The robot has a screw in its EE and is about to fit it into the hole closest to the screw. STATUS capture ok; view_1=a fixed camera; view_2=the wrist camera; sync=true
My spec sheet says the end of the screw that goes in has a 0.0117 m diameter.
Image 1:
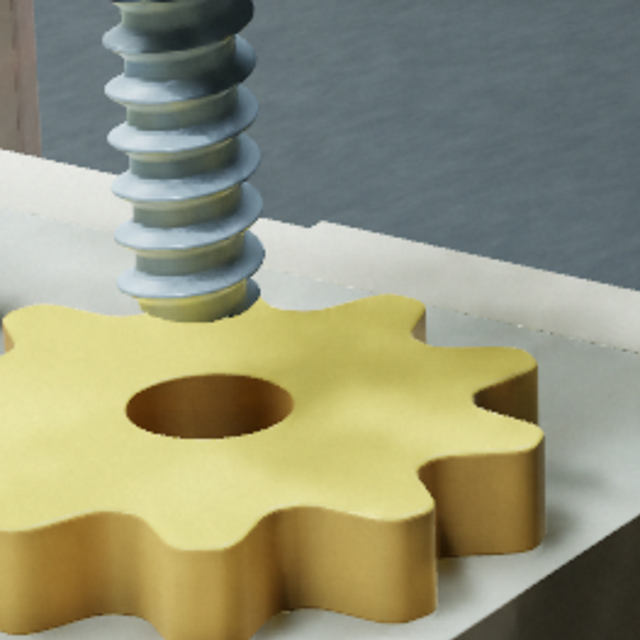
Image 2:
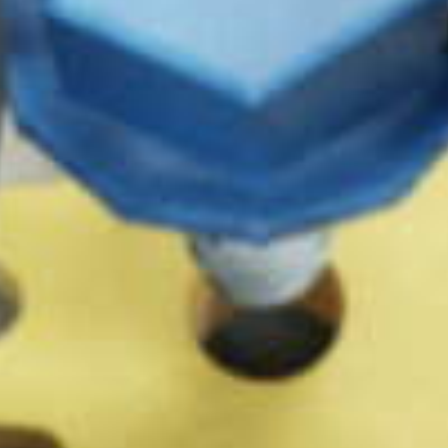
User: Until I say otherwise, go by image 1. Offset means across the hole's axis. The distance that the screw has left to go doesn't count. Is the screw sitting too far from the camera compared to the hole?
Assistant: No
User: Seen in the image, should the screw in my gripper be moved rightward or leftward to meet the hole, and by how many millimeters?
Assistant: Rightward, 1 mm
